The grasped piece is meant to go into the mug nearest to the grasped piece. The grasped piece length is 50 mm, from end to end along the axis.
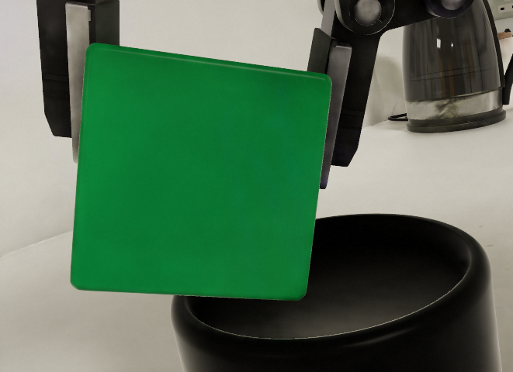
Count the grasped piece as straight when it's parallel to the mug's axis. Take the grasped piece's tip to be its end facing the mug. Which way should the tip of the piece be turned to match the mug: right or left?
Right
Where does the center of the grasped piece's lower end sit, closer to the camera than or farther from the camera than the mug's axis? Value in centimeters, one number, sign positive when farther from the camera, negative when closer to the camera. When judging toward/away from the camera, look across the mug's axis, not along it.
-0.56
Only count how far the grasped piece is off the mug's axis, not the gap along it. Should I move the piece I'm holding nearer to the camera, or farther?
I should move it farther.
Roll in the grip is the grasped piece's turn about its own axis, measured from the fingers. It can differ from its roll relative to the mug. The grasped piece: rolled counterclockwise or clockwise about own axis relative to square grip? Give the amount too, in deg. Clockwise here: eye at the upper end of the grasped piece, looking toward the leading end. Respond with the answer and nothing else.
1° counterclockwise
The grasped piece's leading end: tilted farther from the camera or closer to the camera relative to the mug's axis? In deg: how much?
5° closer
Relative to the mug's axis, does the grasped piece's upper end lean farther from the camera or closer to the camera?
farther
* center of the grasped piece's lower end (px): (194, 265)
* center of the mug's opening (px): (324, 261)
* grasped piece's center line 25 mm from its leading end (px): (203, 169)
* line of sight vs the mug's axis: 68°
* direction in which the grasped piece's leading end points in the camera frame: [-0.11, 0.99, 0.11]
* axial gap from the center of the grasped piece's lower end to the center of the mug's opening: 0.89 cm
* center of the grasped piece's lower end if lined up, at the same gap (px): (319, 232)
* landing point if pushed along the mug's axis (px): (201, 296)
